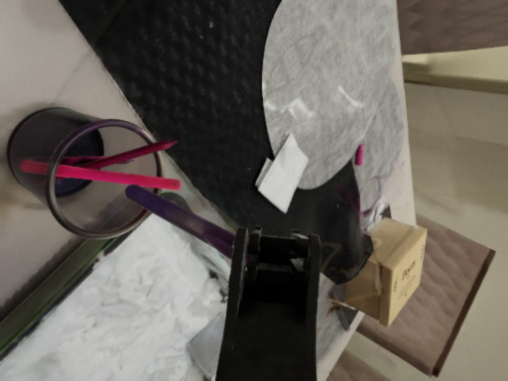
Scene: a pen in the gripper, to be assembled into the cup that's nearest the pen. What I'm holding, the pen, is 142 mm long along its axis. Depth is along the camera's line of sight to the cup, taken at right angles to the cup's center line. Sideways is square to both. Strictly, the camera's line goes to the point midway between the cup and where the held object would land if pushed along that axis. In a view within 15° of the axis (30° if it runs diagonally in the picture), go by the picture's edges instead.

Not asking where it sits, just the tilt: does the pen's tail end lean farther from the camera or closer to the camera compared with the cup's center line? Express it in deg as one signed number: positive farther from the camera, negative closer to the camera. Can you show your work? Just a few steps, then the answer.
If it were straight, the pen would be seen about 36° from end-on
It's seen about 35° from end-on
Its tail end leans 36 - 35 = 1° closer to the camera, so its leading end points farther from the camera
Answer: -1
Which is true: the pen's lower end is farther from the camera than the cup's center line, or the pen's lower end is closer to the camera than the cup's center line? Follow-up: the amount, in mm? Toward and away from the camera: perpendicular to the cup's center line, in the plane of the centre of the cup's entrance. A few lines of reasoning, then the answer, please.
Leading end at (130, 190), cup at (113, 181)
Gap along the axis ≈ 35.0 mm
Pushed straight in, it lands at (104, 176)
Its miss has a component of 9.6 px closer to the camera
Scale that way ≈ 1.21 px/mm
Offset = 9.6 / 1.21 = 7.9 mm
Answer: 7.9 mm closer
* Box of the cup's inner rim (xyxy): [54, 125, 160, 234]
